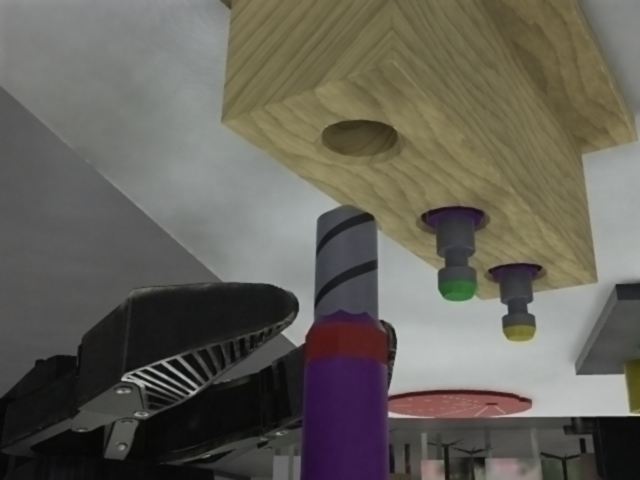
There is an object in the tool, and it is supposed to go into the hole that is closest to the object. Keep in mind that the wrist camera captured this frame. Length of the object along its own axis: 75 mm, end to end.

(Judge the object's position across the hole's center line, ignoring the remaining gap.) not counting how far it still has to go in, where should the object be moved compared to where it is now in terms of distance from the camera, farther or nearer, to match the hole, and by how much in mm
farther, 3.9 mm

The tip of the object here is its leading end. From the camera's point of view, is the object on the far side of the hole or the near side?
The near side

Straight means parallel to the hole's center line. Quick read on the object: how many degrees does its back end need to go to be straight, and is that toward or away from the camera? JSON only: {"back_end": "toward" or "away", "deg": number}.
{"back_end": "away", "deg": 3}

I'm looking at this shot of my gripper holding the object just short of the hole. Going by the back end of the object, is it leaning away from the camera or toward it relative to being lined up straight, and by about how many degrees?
Toward the camera, 3°

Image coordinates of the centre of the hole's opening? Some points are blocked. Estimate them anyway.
(359, 144)

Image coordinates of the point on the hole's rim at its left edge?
(316, 144)

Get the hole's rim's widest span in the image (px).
86 px

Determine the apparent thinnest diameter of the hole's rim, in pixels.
43 px

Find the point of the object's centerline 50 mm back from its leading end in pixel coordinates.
(344, 471)

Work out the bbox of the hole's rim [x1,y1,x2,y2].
[316, 121, 402, 164]

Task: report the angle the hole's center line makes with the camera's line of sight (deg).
60 deg

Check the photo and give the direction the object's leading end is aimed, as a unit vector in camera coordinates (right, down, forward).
[0.03, -0.90, 0.43]

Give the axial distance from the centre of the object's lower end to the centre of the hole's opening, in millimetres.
17.1 mm

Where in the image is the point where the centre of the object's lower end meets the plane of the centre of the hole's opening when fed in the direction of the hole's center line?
(348, 134)

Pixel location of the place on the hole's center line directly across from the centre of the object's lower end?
(358, 217)
